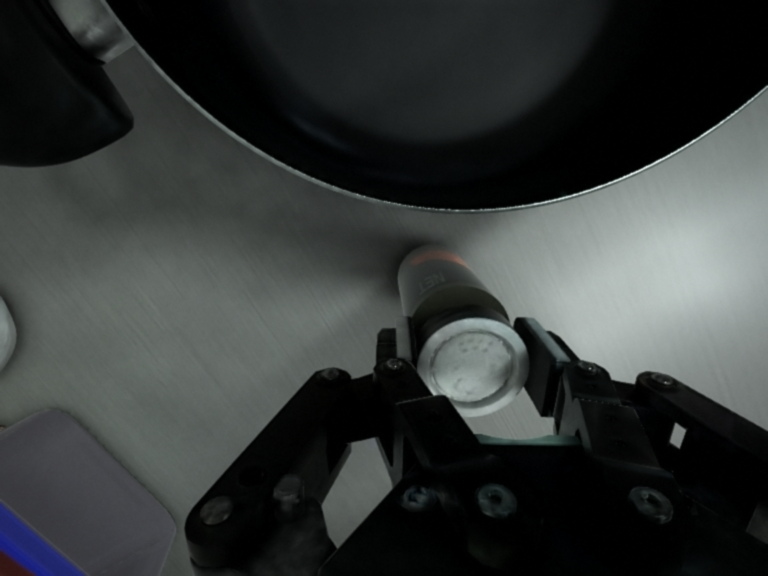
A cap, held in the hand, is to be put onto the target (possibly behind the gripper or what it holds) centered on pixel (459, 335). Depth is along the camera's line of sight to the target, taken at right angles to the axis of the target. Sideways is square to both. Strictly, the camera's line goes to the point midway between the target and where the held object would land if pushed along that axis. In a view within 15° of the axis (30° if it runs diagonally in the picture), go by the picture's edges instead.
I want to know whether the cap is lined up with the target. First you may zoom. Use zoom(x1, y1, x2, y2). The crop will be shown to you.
zoom(340, 240, 540, 440)
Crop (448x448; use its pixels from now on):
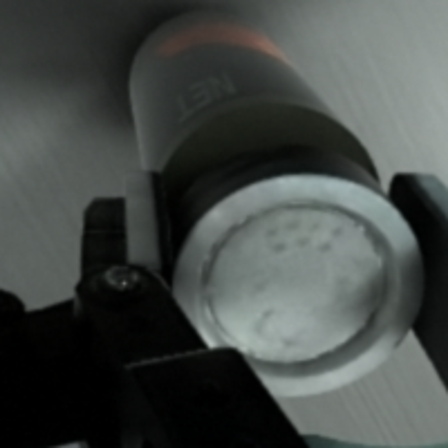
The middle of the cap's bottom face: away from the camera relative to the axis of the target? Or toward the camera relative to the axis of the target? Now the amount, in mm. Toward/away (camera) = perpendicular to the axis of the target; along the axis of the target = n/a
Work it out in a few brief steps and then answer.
Leading end at (280, 252), target at (267, 213)
Gap along the axis ≈ 5.1 mm
Pushed straight on, it lands at (275, 240)
Its miss has a component of 27.6 px away from the camera
Scale that way ≈ 5.18 px/mm
Offset = 27.6 / 5.18 = 5.3 mm
=> Away, 5.3 mm
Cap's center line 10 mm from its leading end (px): (292, 283)
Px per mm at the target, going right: 5.7
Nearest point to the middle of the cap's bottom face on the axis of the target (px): (272, 225)
